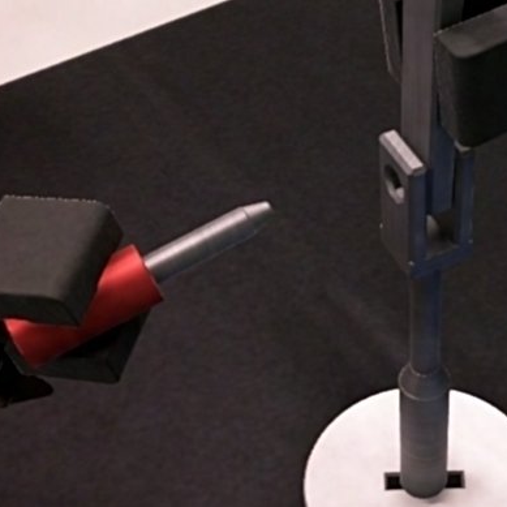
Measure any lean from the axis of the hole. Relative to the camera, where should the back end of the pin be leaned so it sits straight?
Toward the camera
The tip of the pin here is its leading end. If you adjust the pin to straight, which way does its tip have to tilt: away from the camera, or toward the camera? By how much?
Away from the camera, 6 degrees
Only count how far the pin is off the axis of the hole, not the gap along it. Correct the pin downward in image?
Yes
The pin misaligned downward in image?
No
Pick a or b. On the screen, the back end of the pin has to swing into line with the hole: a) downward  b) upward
b
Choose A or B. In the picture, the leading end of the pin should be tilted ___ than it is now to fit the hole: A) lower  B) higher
A
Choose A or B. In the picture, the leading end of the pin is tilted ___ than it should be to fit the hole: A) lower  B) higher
B
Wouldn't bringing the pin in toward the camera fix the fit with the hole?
No
